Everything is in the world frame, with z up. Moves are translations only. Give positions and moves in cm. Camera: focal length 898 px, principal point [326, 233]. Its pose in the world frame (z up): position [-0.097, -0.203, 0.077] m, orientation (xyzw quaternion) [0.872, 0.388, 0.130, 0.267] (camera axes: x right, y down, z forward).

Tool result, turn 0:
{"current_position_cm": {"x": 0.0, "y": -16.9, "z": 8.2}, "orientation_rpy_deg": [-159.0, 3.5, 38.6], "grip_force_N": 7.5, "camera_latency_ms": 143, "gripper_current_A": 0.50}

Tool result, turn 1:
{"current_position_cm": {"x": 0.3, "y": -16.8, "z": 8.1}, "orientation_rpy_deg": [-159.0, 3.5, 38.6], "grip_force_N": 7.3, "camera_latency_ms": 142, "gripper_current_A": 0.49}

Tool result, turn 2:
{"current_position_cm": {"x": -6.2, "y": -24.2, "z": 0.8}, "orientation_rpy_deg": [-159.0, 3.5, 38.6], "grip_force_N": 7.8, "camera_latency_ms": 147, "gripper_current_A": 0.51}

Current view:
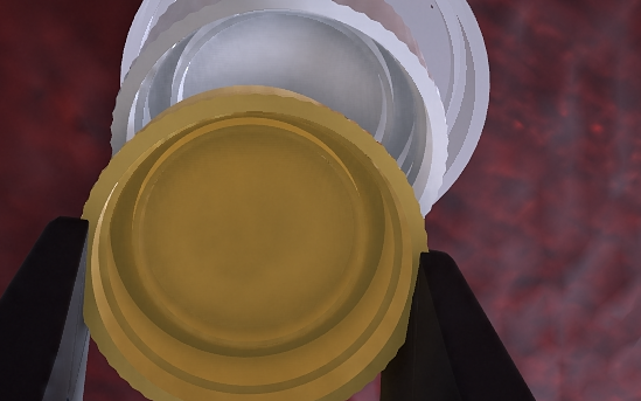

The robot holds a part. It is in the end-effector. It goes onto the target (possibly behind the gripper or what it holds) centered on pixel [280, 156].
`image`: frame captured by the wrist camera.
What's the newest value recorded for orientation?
[-159.0, 3.5, 38.6]
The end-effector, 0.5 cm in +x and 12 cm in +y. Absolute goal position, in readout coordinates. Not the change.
{"x": -5.7, "y": -12.2, "z": 0.8}
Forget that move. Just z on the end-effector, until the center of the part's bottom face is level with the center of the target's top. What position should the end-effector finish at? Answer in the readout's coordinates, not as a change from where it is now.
{"x": -6.2, "y": -24.2, "z": 0.4}
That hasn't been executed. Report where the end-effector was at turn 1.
{"x": 0.3, "y": -16.8, "z": 8.1}
